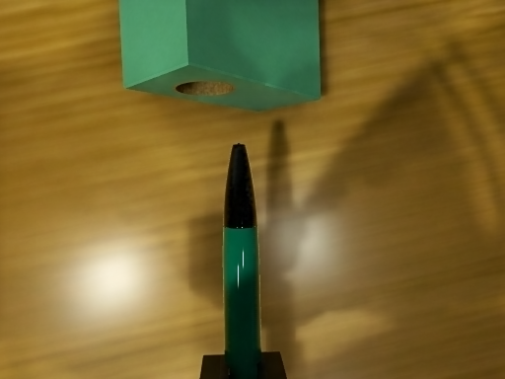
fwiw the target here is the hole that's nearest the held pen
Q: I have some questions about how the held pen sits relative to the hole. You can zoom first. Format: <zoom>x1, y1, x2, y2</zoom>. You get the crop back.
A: <zoom>120, 50, 370, 300</zoom>
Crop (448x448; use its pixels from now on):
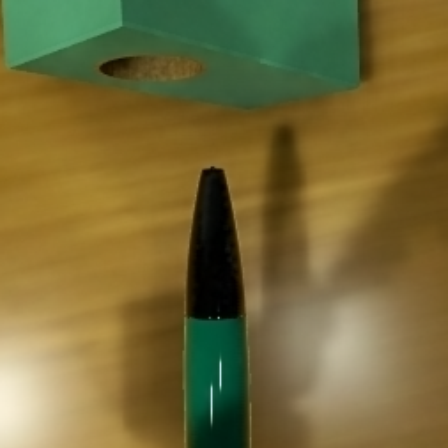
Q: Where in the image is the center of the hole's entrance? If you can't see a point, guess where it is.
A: (151, 69)
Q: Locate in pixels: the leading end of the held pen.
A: (212, 166)
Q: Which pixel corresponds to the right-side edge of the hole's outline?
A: (202, 68)
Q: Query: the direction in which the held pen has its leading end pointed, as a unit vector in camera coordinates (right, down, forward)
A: [-0.02, -1.00, -0.05]
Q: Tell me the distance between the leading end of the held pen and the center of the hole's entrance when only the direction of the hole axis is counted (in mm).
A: 15.9 mm
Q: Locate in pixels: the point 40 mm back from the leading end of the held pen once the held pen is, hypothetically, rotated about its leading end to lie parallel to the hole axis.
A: (222, 427)
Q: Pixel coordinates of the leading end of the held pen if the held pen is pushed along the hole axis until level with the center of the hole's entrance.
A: (208, 60)
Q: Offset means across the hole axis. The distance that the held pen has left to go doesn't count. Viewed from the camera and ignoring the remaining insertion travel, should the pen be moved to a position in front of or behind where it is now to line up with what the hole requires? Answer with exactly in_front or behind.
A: behind
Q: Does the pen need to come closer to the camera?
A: No.
